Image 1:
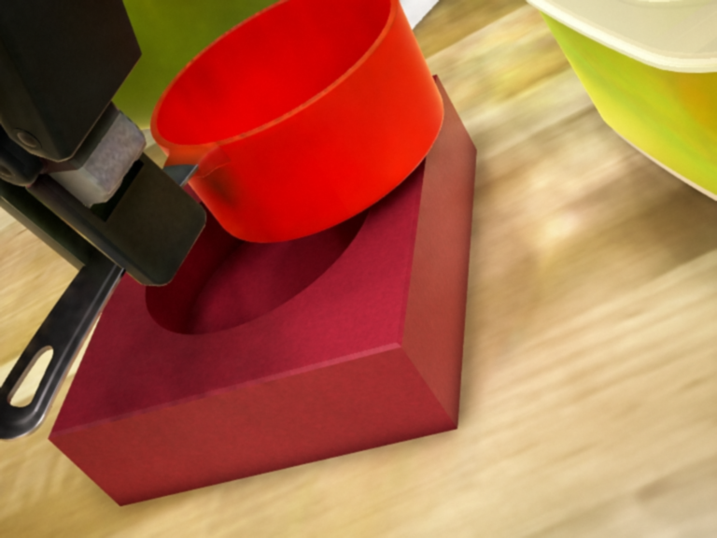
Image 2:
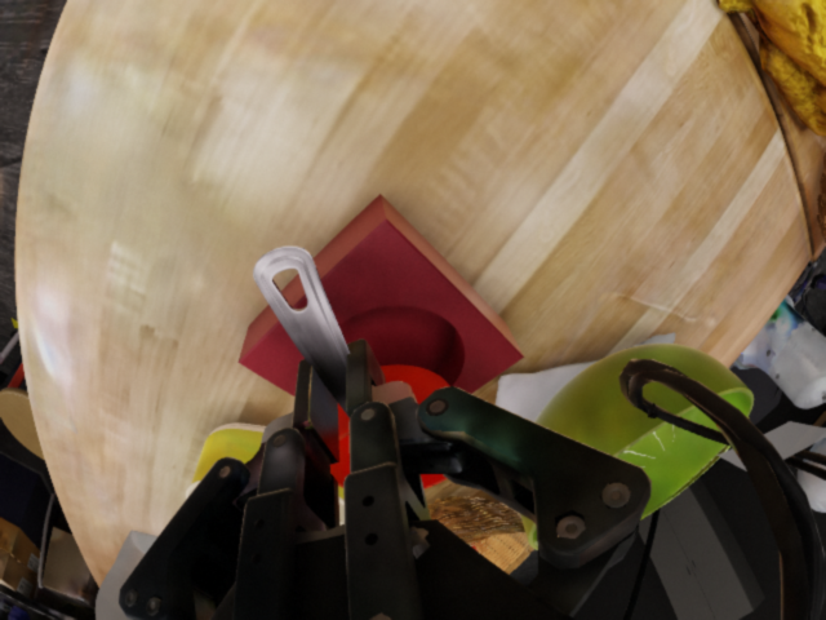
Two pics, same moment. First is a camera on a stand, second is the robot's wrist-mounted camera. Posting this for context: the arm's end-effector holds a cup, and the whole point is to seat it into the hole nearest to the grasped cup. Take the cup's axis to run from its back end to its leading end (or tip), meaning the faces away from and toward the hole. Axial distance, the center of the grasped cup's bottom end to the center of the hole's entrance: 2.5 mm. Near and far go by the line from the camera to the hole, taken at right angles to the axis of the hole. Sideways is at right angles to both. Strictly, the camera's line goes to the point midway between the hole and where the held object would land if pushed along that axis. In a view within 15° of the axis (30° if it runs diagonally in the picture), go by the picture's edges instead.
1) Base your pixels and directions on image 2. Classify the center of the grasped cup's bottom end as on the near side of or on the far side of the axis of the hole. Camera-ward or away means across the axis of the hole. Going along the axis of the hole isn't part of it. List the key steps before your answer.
Image 2: leading end at x=389, y=408, hole at x=392, y=366
Image 1: leading end at x=329, y=159, hole at x=256, y=233
Let g be the gap along the axis, d the offset away from image 2's camera, and s the offset to the right in image 2
s ≈ -4.8 mm
In image 2 it looks 22.3 mm out along the axis: 0.69 g + 0.72 d + 0.01 s = 22.3
In image 1 it looks 28.6 mm across the axis (right is positive): 0.94 d - 0.33 s = 28.6
Solving: g = 2.4 mm, d = 28.7 mm
Answer: far side
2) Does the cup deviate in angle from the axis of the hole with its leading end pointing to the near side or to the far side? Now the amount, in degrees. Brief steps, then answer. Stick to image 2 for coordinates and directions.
If it were straight, the cup would be seen about 50° from end-on
It's seen about 52° from end-on
Its back end leans 52 - 50 = 2° to the far side, so its leading end points to the near side
Answer: 2 degrees to the near side
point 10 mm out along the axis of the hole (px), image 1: x=237, y=206
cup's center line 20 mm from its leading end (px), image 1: x=295, y=101
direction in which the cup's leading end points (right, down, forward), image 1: [0.44, 0.71, 0.55]
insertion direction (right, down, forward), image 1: [0.46, 0.68, 0.57]
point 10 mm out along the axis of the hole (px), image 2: x=394, y=381
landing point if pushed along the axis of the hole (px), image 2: x=389, y=405
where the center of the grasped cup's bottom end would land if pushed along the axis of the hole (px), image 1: x=334, y=165
